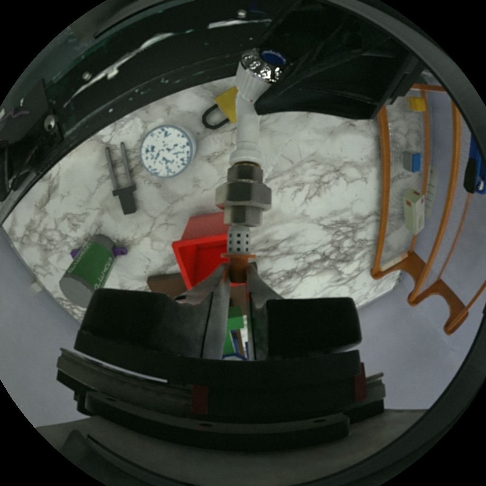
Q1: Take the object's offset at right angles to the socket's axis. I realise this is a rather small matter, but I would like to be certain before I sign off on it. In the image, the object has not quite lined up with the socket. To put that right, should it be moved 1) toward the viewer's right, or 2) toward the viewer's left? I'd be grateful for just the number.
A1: 1
